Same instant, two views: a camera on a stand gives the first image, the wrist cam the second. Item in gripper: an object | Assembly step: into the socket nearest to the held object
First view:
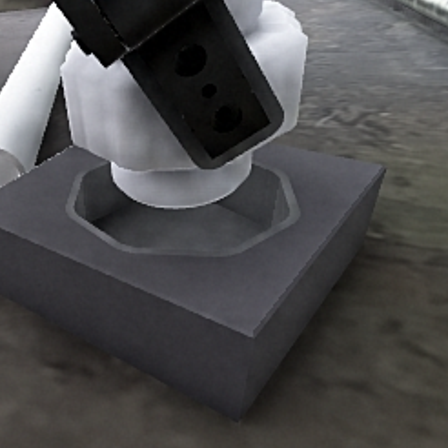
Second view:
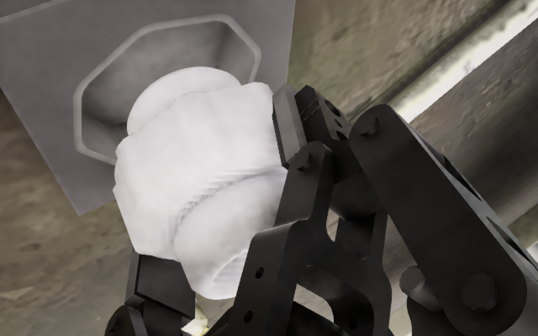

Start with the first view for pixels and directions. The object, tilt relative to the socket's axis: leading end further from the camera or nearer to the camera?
Further
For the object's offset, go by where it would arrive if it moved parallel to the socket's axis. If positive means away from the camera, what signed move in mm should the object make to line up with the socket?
-1.7 mm
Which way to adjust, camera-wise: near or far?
Near.
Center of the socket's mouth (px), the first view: (176, 192)
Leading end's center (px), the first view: (179, 173)
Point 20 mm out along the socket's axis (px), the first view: (179, 135)
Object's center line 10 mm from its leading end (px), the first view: (178, 146)
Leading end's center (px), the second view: (184, 108)
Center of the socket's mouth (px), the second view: (172, 99)
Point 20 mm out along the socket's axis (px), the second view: (198, 139)
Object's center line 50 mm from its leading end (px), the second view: (241, 223)
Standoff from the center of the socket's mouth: 6.0 mm
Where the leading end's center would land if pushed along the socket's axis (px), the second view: (176, 96)
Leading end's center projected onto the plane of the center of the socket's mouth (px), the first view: (178, 189)
